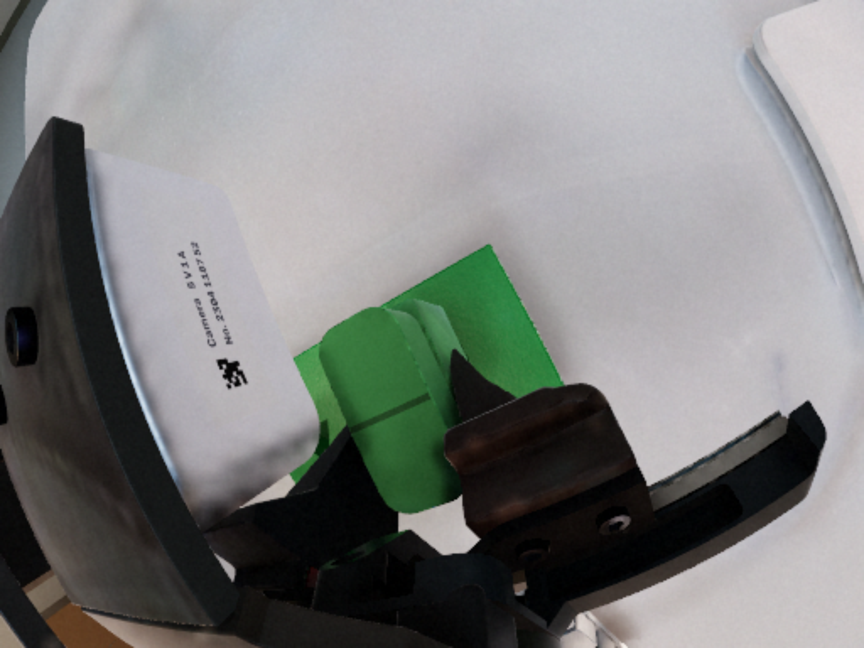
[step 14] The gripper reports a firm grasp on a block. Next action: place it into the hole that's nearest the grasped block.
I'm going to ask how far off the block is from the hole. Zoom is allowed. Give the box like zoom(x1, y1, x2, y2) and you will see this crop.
zoom(250, 240, 580, 570)
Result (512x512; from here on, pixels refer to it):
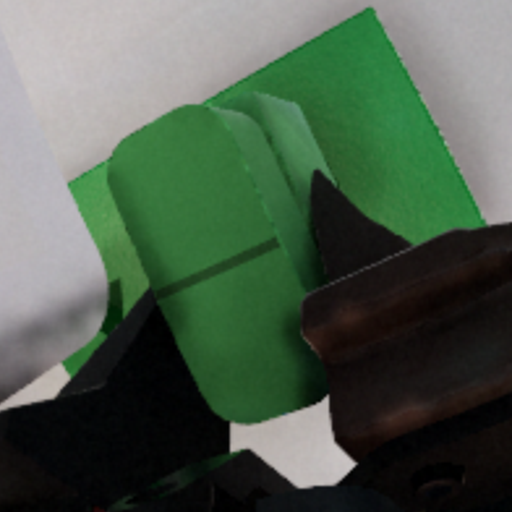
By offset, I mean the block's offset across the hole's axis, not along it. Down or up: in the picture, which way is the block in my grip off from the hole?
up
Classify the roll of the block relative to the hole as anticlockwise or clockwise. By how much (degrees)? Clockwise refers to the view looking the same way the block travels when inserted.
Clockwise, 1 degree
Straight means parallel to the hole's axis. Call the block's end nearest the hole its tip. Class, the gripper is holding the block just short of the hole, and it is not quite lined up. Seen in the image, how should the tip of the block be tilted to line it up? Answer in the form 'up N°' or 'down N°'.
up 10°
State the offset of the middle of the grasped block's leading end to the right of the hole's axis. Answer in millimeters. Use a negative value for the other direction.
2.9
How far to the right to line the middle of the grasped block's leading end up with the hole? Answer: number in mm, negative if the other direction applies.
-2.9
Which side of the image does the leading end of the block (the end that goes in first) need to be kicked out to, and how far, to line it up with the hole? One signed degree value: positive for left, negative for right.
5°
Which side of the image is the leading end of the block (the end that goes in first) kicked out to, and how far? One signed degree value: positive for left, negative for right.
-5°
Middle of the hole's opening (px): (297, 218)
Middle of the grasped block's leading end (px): (296, 232)
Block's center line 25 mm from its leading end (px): (268, 245)
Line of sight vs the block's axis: 17 degrees
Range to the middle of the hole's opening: 18.3 cm
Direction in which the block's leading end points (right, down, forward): [0.28, 0.04, 0.96]
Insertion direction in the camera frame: [0.20, -0.14, 0.97]
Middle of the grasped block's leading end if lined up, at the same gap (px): (285, 236)
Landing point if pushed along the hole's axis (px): (307, 214)
